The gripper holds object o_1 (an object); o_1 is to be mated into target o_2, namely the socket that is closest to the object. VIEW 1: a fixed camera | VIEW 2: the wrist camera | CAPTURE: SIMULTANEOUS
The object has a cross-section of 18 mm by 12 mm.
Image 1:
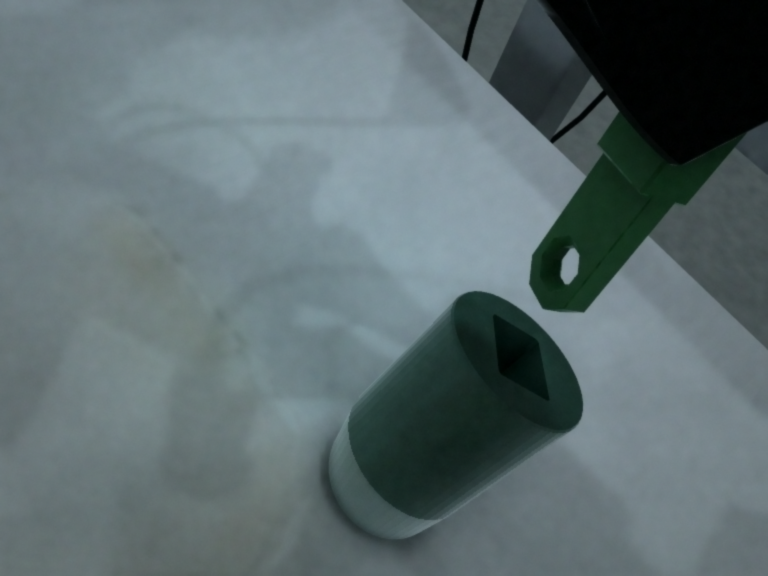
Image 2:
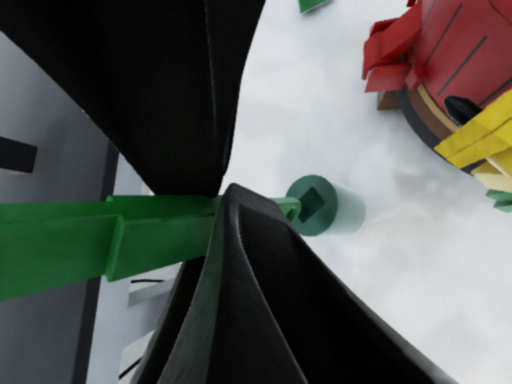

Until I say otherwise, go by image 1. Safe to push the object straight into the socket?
Not yet. Swing the object's tail end 9° down in the image and 7° away from the camera, pivoting on its leading end. Roll it 17° clockwise, as seen from its tail end. Move the object 6.1 mm down in the image. Then guide it straight in.
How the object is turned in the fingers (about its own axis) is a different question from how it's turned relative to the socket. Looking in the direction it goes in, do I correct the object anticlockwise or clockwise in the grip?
clockwise
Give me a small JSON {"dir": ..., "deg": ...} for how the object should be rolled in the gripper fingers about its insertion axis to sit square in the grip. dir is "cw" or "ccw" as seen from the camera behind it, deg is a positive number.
{"dir": "cw", "deg": 15}
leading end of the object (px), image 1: (545, 298)
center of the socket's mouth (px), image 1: (520, 355)
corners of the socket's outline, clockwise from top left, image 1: (492, 312), (538, 340), (550, 402), (498, 373)
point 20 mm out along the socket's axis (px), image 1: (581, 303)
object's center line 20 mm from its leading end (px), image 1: (596, 230)
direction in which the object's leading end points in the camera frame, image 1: [-0.38, 0.72, 0.59]
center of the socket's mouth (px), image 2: (307, 204)
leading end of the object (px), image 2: (294, 212)
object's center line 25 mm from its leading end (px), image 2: (270, 215)
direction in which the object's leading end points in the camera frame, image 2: [0.63, 0.01, 0.78]
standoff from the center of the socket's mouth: 14.7 mm
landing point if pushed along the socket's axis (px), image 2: (307, 214)
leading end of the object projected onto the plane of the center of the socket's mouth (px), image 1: (502, 336)
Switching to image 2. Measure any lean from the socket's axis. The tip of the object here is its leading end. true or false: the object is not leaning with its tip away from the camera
false
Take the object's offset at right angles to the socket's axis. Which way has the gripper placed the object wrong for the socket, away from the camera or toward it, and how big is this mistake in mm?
Toward the camera, 1.4 mm.
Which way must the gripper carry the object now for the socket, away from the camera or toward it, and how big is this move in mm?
Away from the camera, 1.4 mm.
